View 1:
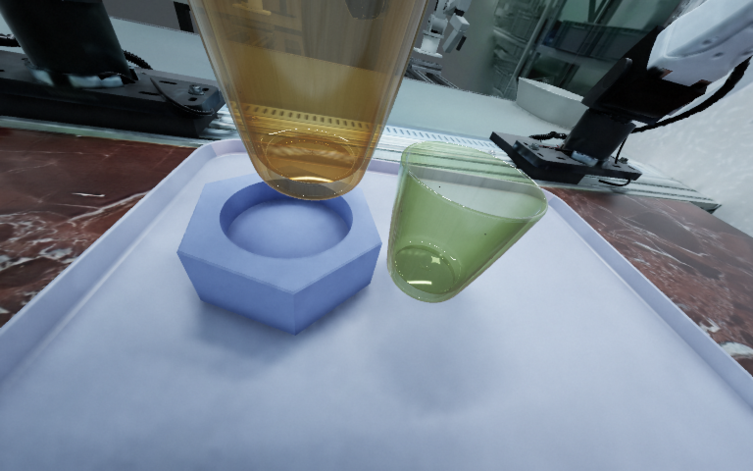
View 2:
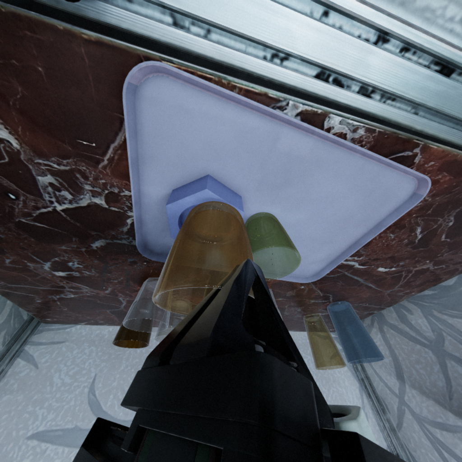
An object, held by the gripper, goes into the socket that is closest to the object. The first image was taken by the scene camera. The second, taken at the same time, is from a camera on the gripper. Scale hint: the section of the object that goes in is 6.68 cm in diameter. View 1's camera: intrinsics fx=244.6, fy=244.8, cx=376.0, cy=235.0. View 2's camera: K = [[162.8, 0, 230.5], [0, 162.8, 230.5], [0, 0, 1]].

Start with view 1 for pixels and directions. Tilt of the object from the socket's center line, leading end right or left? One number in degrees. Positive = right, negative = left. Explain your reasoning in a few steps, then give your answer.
Leading end at (312,167)
50 mm back along its center line: (312,73)
If it were straight, that would be at (314,69)
The difference has a component of 2.5 px left
At about 2.31 px/mm, that's 2.5 / 2.31 = 1.1 mm
Its back end leans asin(1.1 / 50) = 1° that way, so its leading end points right
So: 1
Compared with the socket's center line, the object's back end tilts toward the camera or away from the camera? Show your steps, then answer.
If it were straight, the object would be seen about 61° from end-on
It's seen about 54° from end-on
Its back end leans 61 - 54 = 7° toward the camera, so its leading end points away from the camera
So: toward
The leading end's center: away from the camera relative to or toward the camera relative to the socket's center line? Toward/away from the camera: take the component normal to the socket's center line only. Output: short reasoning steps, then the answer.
View 1: leading end at (312,167), socket at (291,211)
View 2: leading end at (215,220), socket at (205,226)
Let g be the gap along the axis, d the offset away from view 1's camera, and s the offset to the right in view 1
s ≈ 11.6 mm
In view 1 it looks 26.2 mm out along the axis: 0.78 g + 0.62 d - 0.03 s = 26.2
In view 2 it looks -8.0 mm out along the axis: 0.67 g - 0.74 d - 0.02 s = -8.0
Solving: g = 14.9 mm, d = 24.0 mm
So: away
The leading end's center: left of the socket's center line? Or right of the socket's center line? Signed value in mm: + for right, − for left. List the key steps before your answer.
Leading end at (312,167), socket at (291,211)
Gap along the axis ≈ 15.0 mm
Pushed straight in, it lands at (311,189)
Its miss has a component of 20.2 px right
Scale that way ≈ 1.75 px/mm
Offset = 20.2 / 1.75 = 11.5 mm
So: 11.5
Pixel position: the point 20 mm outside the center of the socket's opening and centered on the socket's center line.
(290,180)
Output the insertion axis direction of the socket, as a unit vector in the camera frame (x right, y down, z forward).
[-0.20, 0.72, 0.66]
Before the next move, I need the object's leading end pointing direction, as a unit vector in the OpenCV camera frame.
[-0.20, 0.63, 0.75]
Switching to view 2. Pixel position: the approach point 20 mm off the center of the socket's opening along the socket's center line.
(204,237)
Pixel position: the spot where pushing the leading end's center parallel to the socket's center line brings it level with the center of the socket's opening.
(216,212)
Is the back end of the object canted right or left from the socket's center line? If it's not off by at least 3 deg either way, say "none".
none
